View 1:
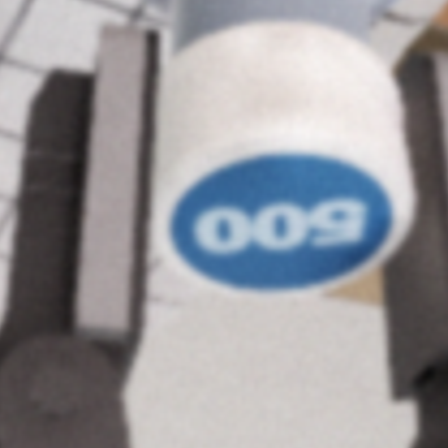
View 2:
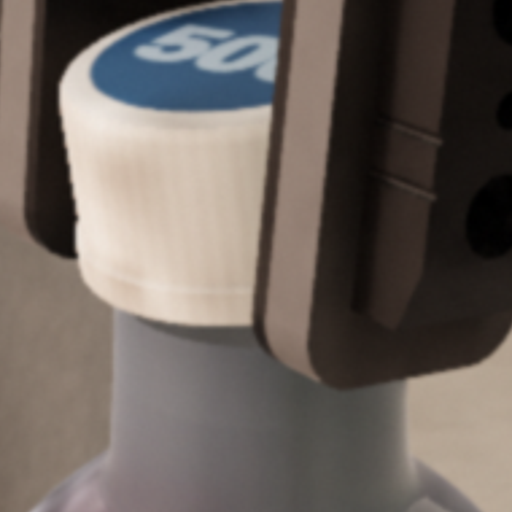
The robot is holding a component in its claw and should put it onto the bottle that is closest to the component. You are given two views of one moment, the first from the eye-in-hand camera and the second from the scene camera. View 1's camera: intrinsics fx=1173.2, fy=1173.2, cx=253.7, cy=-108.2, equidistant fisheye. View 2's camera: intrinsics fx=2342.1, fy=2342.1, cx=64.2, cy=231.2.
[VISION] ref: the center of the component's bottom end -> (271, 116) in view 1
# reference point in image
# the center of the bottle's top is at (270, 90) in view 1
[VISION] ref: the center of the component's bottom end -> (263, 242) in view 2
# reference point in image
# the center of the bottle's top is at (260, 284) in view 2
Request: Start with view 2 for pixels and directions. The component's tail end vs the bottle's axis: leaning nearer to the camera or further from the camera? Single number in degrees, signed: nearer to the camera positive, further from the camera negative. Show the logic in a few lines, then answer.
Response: Leading end at (263, 242)
10 mm back along its center line: (249, 133)
If it were straight, that would be at (264, 131)
The difference has a component of 1.2 px nearer to the camera
At about 4.24 px/mm, that's 1.2 / 4.24 = 0.3 mm
Its tail end leans asin(0.3 / 10) = 2° that way, so its leading end points further from the camera
=> 2

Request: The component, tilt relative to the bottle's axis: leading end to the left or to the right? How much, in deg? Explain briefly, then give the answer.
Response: Leading end at (263, 242)
10 mm back along its center line: (249, 133)
If it were straight, that would be at (264, 131)
The difference has a component of 14.6 px to the left
At about 12.13 px/mm, that's 14.6 / 12.13 = 1.2 mm
Its tail end leans asin(1.2 / 10) = 7° that way, so its leading end points to the right
=> 7° right
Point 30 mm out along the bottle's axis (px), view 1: (269, 306)
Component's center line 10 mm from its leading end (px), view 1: (277, 179)
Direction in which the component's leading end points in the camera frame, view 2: [0.15, 0.90, 0.40]
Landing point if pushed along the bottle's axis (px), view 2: (262, 282)
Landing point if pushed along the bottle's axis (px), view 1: (271, 92)
